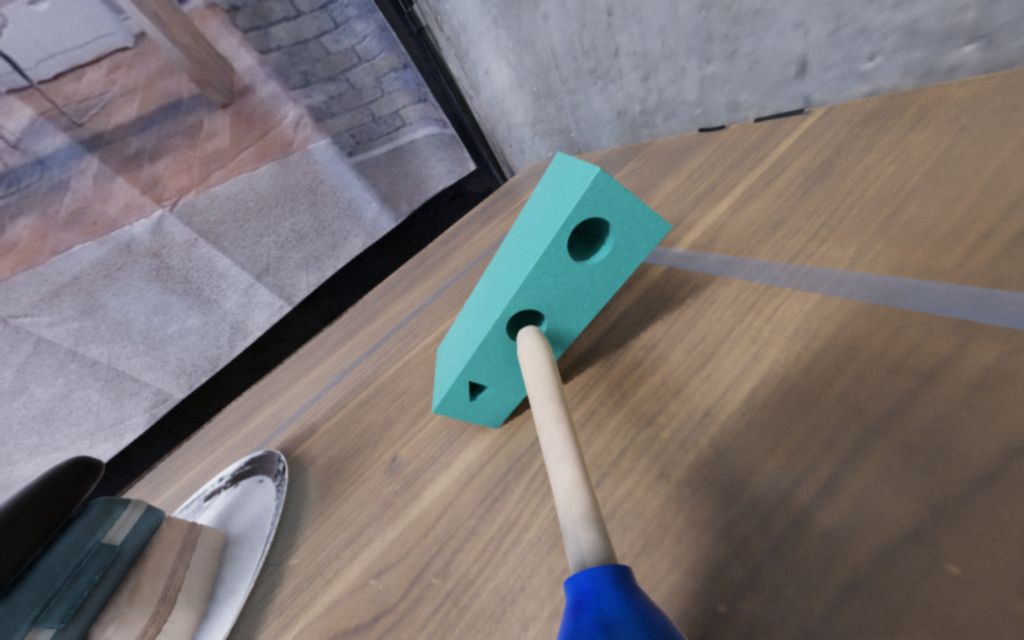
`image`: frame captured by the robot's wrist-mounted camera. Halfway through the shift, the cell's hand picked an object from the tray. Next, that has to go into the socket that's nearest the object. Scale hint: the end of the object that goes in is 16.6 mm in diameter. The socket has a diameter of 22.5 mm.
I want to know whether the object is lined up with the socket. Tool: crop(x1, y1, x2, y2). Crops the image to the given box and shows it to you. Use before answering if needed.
crop(440, 280, 620, 460)
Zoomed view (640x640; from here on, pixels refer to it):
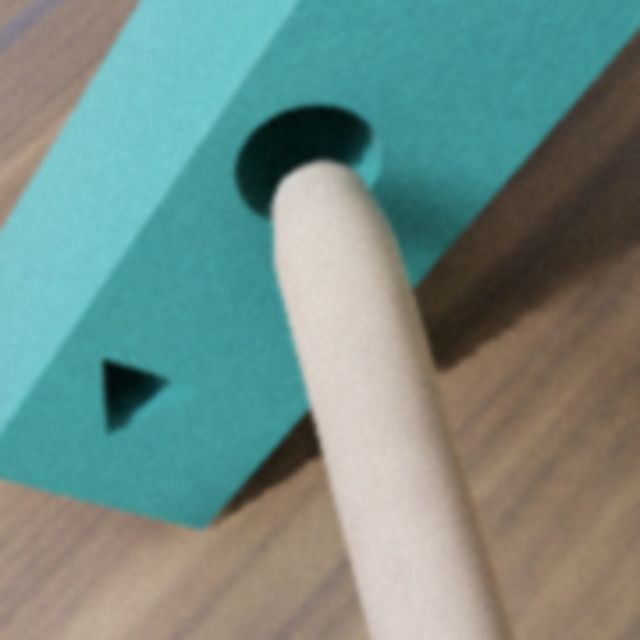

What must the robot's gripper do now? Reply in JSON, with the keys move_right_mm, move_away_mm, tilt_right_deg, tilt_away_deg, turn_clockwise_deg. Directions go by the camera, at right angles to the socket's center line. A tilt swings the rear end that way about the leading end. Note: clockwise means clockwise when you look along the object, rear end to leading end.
{"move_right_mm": -0.2, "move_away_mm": -0.1, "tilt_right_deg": 1, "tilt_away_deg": 2, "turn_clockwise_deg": 0}

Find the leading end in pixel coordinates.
(318,191)

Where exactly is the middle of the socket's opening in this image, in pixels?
(308,167)

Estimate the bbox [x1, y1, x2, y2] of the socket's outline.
[235, 105, 381, 225]

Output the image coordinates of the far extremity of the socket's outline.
(326,221)

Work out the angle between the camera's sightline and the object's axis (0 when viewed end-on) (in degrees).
38°

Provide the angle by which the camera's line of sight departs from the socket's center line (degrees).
38°

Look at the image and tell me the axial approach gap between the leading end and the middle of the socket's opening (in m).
0.0060 m

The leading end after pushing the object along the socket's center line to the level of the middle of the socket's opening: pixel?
(310,167)
